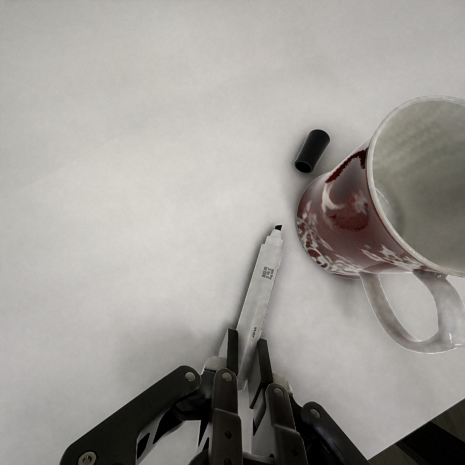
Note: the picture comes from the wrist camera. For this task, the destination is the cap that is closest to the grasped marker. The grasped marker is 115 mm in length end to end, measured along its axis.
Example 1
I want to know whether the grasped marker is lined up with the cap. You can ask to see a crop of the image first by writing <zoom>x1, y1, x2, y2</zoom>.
<zoom>250, 130, 400, 280</zoom>
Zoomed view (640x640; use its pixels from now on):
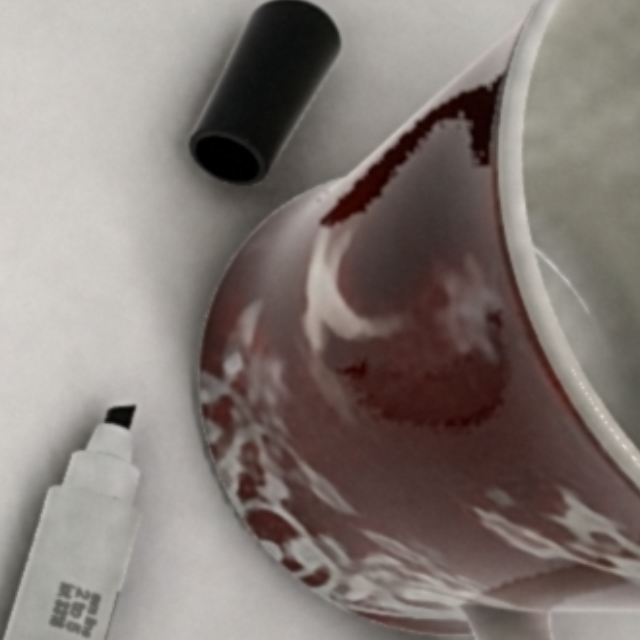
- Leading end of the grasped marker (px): [126, 402]
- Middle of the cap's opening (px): [227, 158]
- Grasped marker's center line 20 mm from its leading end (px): [96, 506]
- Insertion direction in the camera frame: [0.50, -0.84, 0.21]
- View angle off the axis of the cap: 57°
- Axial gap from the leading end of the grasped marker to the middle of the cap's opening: 54.7 mm
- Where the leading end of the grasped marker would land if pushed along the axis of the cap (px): [257, 165]

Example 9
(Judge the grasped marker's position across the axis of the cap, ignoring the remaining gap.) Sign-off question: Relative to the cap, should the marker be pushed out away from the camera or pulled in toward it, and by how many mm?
Out away from the camera, 2.4 mm

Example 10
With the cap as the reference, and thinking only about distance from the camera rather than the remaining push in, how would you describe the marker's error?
Closer to the camera than the target

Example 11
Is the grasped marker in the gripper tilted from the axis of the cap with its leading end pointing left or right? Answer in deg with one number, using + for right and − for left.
-12

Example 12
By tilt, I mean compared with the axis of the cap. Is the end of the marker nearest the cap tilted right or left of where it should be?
left
